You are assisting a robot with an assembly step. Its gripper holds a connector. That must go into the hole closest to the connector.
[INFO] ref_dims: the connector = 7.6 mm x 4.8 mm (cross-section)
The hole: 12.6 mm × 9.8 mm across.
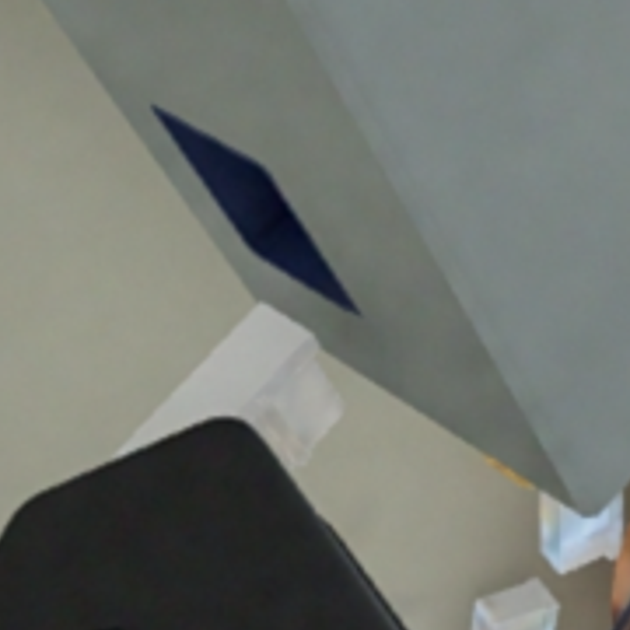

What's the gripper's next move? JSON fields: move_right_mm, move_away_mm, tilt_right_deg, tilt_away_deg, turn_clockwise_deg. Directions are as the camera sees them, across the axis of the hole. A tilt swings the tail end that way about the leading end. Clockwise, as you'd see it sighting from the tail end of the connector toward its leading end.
{"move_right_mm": -7.6, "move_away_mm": -5.3, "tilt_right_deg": 0, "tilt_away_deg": 1, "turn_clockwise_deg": 0}
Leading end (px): x=311, y=354
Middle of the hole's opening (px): x=257, y=213
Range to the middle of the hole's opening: 10.0 cm
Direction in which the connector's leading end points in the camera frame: [0.68, -0.71, 0.17]
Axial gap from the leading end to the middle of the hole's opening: 2.6 mm
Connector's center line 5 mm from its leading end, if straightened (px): x=252, y=416
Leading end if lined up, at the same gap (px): x=225, y=246
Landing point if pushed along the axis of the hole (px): x=341, y=322
